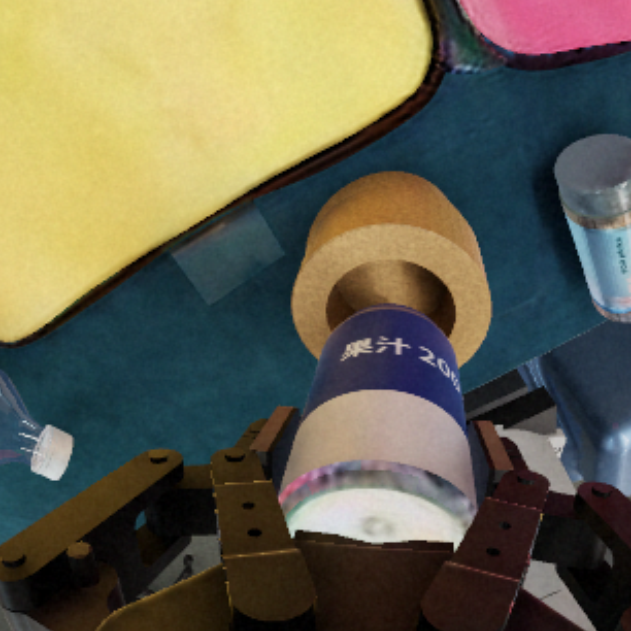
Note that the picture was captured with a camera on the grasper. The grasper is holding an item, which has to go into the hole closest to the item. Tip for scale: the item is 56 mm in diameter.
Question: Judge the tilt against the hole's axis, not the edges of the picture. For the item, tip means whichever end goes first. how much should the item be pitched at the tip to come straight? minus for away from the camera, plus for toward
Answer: +10°
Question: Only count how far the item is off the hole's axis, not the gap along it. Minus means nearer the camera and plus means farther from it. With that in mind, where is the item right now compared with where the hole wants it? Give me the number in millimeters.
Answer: +11.0 mm
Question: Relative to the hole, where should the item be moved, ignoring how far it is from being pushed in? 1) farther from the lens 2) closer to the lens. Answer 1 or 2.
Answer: 2
